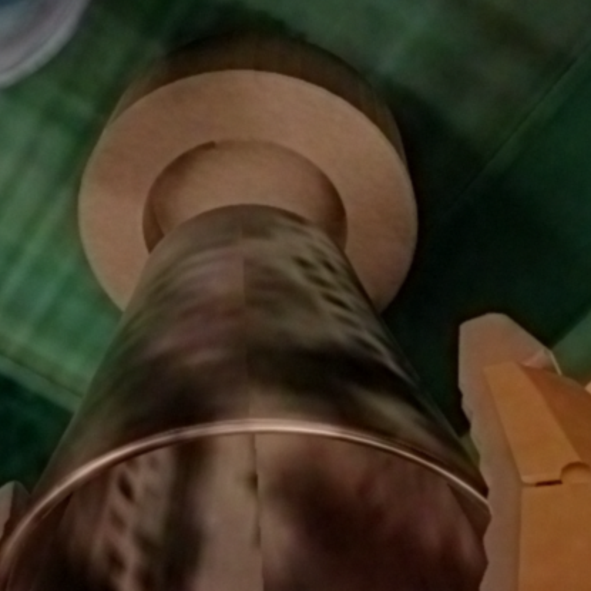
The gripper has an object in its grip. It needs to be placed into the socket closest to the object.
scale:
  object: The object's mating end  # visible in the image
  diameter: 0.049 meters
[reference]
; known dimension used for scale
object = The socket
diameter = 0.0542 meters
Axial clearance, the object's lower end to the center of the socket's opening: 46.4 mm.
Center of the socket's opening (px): [243, 230]
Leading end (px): [246, 292]
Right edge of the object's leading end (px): [350, 301]
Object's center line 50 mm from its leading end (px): [255, 475]
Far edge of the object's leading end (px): [236, 375]
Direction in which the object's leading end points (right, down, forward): [0.03, -0.41, 0.91]
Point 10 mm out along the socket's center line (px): [240, 250]
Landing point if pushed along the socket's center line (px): [258, 188]

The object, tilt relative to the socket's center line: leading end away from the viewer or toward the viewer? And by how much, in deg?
Away, 1°

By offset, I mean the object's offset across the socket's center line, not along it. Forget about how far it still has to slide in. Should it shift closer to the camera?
No
